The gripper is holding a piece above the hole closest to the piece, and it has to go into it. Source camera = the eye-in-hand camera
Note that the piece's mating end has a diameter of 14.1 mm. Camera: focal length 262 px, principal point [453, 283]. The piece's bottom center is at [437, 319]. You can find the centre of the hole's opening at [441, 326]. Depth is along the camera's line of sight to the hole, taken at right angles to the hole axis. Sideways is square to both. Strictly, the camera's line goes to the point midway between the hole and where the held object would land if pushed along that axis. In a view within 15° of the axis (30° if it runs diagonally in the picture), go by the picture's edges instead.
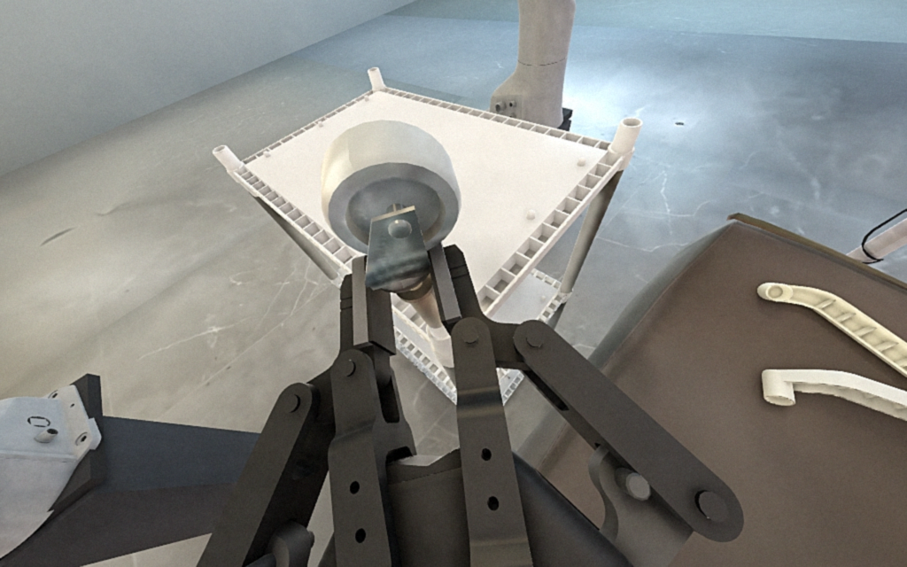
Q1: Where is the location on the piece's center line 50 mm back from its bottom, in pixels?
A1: [418, 283]
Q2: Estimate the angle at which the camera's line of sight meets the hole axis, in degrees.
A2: 26.8°
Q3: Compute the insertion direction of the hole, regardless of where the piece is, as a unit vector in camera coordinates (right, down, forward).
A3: [0.14, 0.55, 0.82]
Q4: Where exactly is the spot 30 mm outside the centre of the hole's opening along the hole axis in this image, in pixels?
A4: [431, 302]
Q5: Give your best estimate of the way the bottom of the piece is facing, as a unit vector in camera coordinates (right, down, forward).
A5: [0.13, 0.45, 0.88]
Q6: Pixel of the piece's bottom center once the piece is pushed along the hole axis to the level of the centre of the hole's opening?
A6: [438, 321]
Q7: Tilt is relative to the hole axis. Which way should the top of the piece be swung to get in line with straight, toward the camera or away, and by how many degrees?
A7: Away from the camera, 6.7°
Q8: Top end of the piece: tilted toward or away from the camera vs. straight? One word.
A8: toward
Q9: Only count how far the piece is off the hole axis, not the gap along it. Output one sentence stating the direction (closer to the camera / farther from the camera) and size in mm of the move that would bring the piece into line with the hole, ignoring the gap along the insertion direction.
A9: Move it 4 mm closer to the camera.
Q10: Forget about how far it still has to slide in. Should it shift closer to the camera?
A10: Yes
